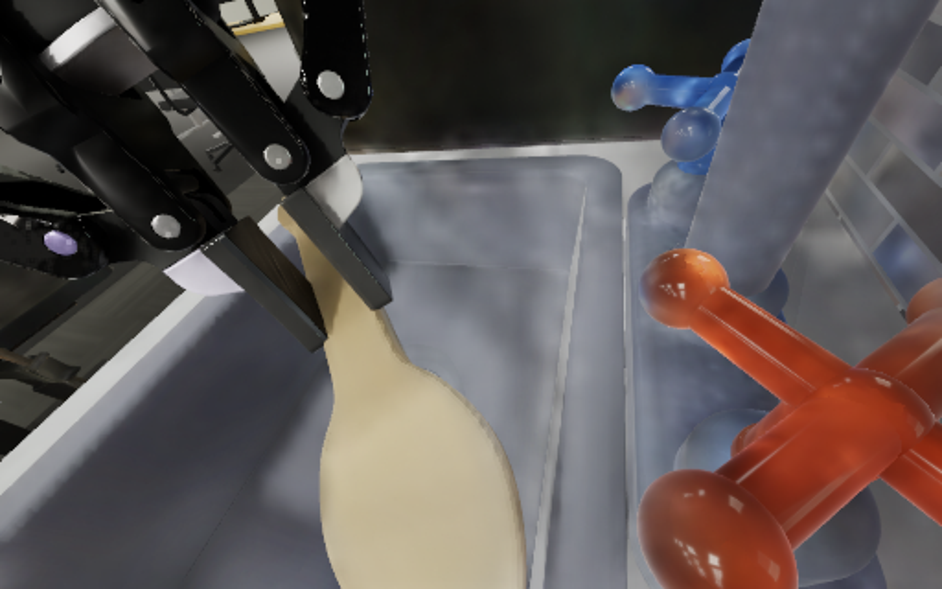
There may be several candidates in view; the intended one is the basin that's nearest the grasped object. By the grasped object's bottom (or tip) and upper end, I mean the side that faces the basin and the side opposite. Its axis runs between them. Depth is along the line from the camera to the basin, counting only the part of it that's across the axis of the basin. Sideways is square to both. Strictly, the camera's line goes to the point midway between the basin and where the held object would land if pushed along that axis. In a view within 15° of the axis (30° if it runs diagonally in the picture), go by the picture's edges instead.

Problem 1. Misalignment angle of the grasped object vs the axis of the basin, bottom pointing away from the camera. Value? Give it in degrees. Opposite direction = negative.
6

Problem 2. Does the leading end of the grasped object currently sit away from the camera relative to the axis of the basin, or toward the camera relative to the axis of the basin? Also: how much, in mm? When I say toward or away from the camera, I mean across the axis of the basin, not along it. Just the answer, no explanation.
toward, 24.2 mm

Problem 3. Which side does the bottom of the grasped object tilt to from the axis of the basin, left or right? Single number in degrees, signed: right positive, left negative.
13

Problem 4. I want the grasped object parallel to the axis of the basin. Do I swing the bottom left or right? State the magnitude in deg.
left, 13°

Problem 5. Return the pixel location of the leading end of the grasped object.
(358, 336)

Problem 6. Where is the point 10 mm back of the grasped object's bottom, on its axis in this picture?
(338, 322)

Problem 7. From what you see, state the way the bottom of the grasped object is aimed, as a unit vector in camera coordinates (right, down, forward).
[0.30, 0.49, 0.82]

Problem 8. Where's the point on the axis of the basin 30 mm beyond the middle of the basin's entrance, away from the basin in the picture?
(337, 259)

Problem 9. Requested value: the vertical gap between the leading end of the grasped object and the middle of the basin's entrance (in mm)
17.7 mm

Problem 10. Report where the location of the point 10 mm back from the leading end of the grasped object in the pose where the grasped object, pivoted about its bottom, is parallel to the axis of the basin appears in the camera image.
(344, 315)
